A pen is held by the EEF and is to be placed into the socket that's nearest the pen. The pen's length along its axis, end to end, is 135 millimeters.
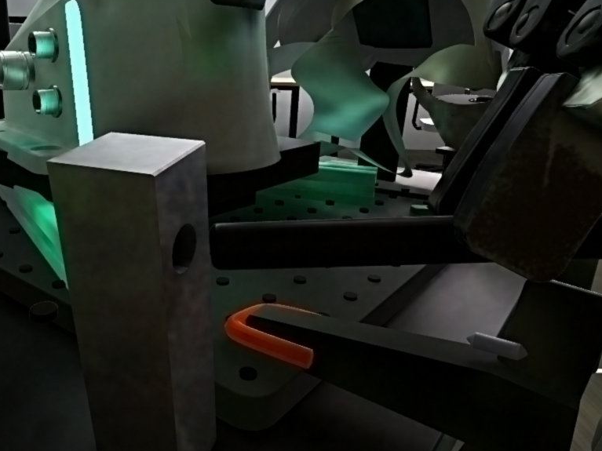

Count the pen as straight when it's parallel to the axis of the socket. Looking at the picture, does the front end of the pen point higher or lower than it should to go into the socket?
lower

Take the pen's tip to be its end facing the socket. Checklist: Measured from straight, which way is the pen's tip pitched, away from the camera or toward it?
The tip is pitched 17° toward the camera.

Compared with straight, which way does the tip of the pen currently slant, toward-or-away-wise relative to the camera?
Toward the camera

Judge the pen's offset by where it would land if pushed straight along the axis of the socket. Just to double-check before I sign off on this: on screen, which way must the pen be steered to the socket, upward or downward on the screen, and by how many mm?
Downward, 1.3 mm

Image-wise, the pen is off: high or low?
High

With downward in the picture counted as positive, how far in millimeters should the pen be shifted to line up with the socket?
+1.3 mm

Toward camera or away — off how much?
2.2 mm away from the camera.
